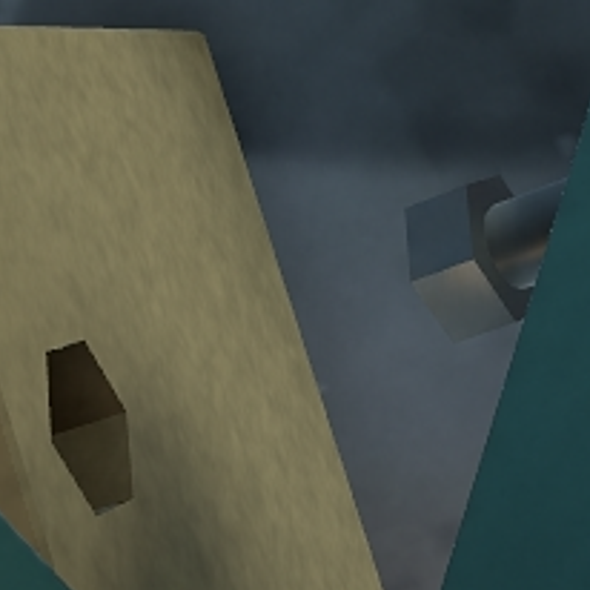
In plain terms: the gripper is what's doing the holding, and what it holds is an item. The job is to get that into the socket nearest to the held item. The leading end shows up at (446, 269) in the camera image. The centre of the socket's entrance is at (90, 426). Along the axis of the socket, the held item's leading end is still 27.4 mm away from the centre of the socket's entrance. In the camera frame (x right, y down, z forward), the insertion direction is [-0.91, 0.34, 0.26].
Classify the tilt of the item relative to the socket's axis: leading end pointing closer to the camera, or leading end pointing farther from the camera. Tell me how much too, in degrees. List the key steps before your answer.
If it were straight, the item would be seen about 75° from end-on
It's seen about 63° from end-on
Its rear end leans 75 - 63 = 12° closer to the camera, so its leading end points farther from the camera
Answer: farther, 12°
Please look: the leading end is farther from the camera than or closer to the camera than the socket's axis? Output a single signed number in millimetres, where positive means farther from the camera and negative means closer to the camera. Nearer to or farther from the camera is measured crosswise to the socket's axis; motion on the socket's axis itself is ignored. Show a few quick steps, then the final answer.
Leading end at (446, 269), socket at (90, 426)
Gap along the axis ≈ 27.4 mm
Pushed straight in, it lands at (99, 383)
Its miss has a component of 20.7 px farther from the camera
Scale that way ≈ 5.95 px/mm
Offset = 20.7 / 5.95 = 3.5 mm
Answer: 3.5
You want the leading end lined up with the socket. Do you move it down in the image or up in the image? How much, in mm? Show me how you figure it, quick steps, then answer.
Leading end at (446, 269), socket at (90, 426)
Gap along the axis ≈ 27.4 mm
Pushed straight in, it lands at (99, 383)
Its miss has a component of 37.3 px up in the image
Scale that way ≈ 14.16 px/mm
Offset = 37.3 / 14.16 = 2.6 mm
Answer: down, 2.6 mm
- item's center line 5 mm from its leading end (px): (507, 247)
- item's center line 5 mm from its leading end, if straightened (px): (513, 247)
